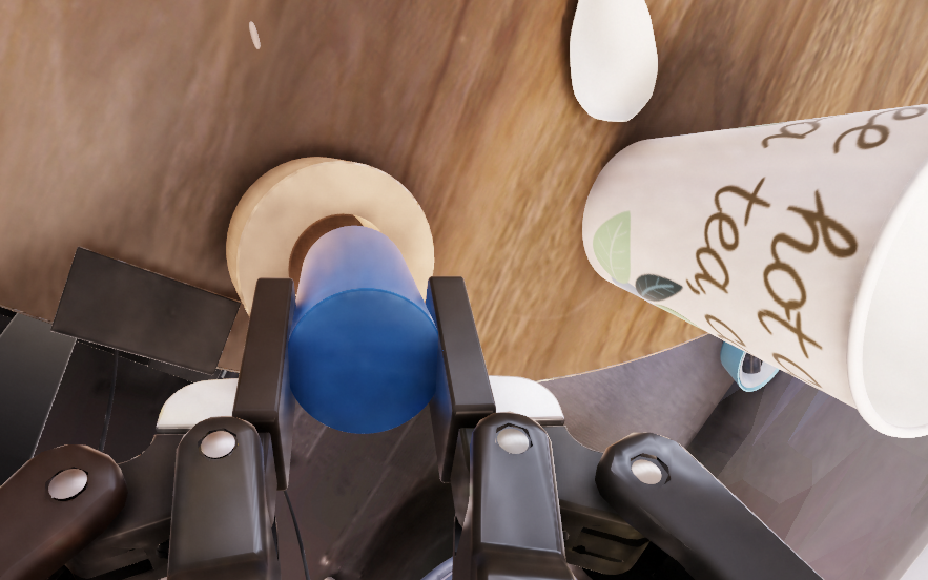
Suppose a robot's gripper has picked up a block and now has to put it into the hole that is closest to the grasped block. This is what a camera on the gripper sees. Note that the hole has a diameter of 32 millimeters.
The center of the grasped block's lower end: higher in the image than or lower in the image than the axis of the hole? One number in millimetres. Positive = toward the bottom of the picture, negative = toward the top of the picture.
0.1
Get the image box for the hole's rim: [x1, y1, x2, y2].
[288, 214, 391, 319]
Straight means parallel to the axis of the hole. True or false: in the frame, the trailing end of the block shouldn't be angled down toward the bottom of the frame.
True
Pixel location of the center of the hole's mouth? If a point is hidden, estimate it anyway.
(341, 268)
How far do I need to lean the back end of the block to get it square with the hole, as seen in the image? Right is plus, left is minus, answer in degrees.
15.6°
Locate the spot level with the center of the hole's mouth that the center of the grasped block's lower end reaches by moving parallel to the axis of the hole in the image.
(342, 268)
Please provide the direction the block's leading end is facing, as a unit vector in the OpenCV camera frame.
[-0.10, -0.37, 0.92]
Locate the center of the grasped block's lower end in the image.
(354, 278)
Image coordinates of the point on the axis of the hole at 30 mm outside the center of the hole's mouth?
(375, 293)
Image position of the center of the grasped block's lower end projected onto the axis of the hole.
(354, 277)
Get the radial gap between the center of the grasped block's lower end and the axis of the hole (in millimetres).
0.2
